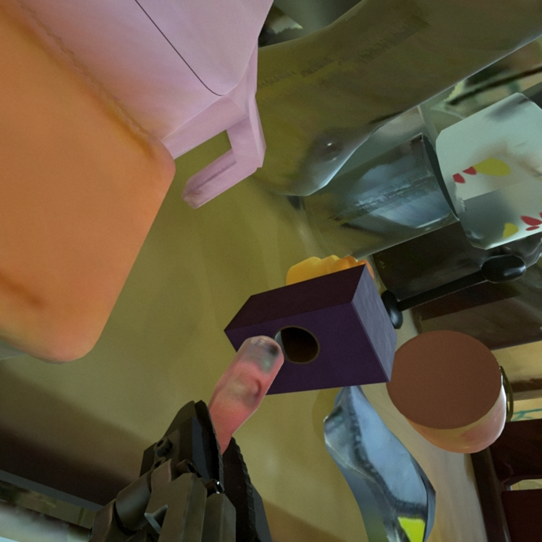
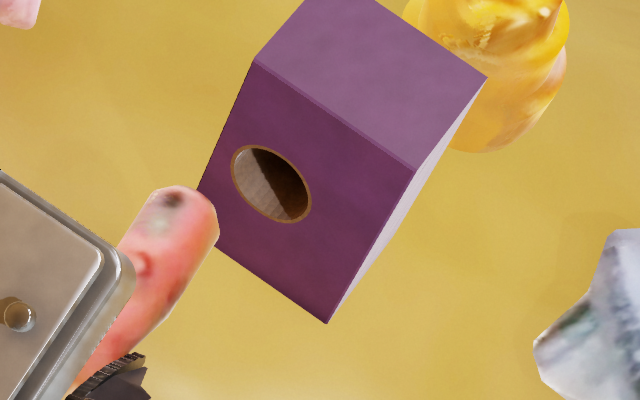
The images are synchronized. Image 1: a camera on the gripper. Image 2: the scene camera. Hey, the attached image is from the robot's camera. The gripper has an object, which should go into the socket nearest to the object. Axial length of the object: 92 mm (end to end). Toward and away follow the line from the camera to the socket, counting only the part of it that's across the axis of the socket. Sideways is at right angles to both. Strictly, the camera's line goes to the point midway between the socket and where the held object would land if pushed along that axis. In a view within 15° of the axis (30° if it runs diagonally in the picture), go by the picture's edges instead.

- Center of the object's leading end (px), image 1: [267, 346]
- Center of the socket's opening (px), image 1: [296, 345]
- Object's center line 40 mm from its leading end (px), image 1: [227, 410]
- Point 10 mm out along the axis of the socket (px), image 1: [290, 357]
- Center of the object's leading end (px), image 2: [193, 203]
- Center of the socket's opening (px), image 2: [271, 184]
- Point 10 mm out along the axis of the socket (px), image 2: [252, 207]
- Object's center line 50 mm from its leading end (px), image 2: [98, 346]
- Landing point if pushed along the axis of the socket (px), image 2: [226, 164]
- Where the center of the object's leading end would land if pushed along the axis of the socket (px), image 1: [278, 326]

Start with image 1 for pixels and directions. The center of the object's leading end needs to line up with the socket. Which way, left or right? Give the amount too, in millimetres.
Right, 13.1 mm

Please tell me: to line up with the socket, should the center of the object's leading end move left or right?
Right

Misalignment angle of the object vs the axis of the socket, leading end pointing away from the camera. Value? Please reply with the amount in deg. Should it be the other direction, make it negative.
-9

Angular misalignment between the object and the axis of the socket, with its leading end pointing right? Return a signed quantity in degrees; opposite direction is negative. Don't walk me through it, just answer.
1

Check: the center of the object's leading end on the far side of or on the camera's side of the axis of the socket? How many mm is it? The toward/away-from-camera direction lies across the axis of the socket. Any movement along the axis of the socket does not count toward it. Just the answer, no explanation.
Camera's side, 5.9 mm

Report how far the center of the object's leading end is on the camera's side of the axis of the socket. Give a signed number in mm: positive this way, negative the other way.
5.9
